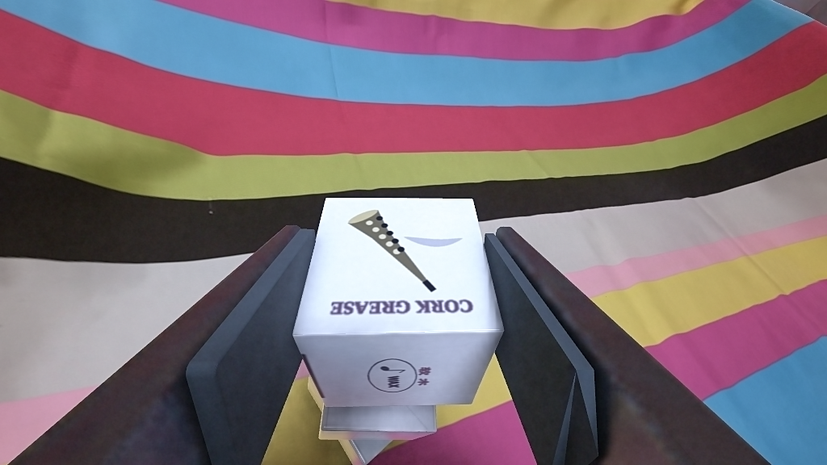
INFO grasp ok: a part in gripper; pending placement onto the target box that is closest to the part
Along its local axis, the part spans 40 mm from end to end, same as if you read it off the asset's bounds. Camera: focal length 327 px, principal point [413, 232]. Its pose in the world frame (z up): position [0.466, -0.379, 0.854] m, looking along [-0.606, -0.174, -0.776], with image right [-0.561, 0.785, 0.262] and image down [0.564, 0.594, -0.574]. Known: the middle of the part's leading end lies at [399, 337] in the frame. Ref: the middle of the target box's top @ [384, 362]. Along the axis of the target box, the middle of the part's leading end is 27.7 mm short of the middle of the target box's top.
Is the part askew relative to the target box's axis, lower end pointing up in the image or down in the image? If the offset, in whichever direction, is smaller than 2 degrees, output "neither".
down

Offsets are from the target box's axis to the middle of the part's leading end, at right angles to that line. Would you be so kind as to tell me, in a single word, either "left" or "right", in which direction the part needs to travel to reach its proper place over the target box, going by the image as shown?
right

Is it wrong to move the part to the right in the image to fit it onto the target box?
No

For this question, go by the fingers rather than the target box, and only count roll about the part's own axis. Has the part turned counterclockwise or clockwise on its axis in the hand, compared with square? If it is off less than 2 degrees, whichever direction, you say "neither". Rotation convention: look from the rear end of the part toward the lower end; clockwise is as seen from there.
neither

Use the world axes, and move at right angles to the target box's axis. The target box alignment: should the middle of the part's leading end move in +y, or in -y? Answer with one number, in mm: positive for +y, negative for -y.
1

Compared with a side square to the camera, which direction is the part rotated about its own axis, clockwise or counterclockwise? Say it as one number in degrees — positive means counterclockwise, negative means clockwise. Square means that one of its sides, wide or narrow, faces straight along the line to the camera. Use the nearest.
0

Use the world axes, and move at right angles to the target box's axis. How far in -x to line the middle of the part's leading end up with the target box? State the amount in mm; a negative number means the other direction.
0

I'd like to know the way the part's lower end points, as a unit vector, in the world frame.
[0.00, 0.28, -0.96]

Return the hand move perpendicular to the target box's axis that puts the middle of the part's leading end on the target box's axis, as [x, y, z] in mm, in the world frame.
[-0.3, 0.6, 0.0]

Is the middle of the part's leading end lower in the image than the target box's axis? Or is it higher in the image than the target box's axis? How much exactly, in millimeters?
0 mm

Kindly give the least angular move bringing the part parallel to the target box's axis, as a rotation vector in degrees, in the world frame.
[-16, 0, 0]
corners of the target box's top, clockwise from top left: [337, 300], [432, 310], [438, 433], [319, 431]
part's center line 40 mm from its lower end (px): [399, 250]
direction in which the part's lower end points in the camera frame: [-0.03, 0.72, 0.70]
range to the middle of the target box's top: 13.3 cm
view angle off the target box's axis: 18 degrees
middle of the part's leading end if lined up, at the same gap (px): [401, 338]
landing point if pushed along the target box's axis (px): [382, 361]
